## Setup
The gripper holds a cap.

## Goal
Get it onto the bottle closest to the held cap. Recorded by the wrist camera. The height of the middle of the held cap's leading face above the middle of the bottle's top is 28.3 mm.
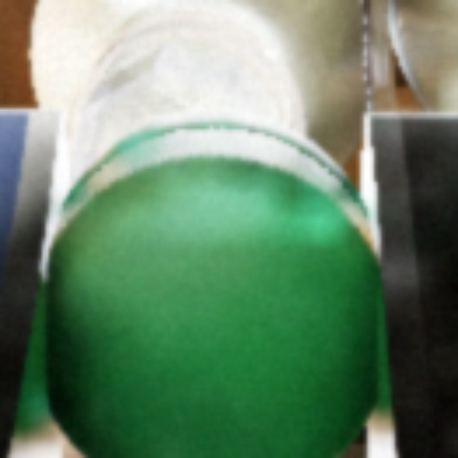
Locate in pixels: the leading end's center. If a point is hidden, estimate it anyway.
(215, 265)

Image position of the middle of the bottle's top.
(174, 173)

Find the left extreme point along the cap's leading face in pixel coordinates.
(55, 265)

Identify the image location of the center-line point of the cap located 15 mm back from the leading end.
(211, 327)

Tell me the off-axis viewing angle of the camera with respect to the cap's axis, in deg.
17 deg

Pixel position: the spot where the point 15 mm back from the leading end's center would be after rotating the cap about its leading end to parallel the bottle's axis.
(205, 329)

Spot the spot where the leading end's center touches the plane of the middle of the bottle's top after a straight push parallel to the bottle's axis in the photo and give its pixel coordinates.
(228, 177)

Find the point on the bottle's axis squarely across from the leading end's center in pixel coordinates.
(149, 260)

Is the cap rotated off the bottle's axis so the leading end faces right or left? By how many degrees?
left, 2 deg

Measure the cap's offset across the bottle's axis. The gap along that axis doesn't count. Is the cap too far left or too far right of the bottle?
right

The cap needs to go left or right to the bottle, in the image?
Left

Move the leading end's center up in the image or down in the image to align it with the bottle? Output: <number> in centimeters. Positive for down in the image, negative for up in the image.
-0.04

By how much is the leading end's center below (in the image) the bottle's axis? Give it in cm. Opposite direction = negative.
+0.04

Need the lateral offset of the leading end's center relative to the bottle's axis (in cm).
0.52 cm
